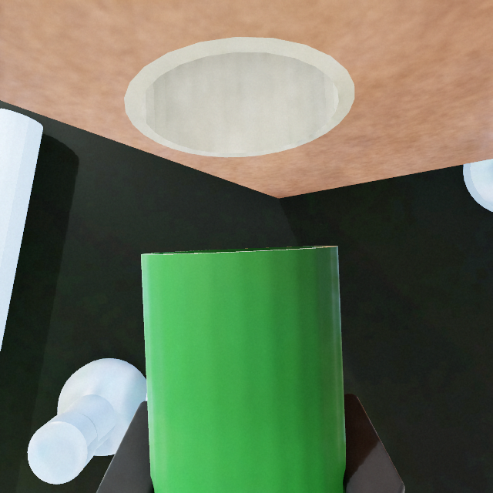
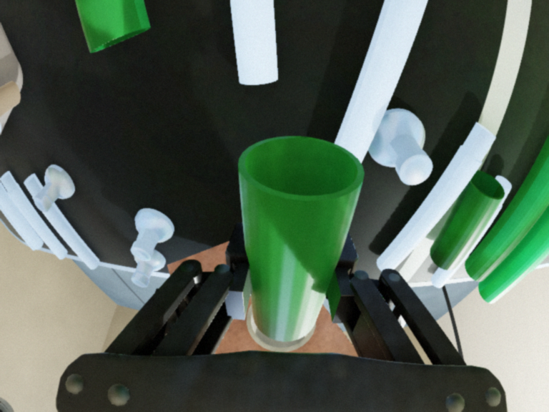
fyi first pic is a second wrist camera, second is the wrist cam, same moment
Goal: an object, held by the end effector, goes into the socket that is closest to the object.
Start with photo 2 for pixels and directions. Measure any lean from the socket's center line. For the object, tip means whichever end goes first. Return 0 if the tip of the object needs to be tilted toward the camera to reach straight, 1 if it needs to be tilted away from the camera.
1
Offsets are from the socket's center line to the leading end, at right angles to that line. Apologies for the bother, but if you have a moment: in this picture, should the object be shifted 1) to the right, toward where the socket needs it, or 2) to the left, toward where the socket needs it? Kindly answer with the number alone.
2
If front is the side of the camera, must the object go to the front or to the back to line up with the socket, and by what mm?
To the back, 5 mm.
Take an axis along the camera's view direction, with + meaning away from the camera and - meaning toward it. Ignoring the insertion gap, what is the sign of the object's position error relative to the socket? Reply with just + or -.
-
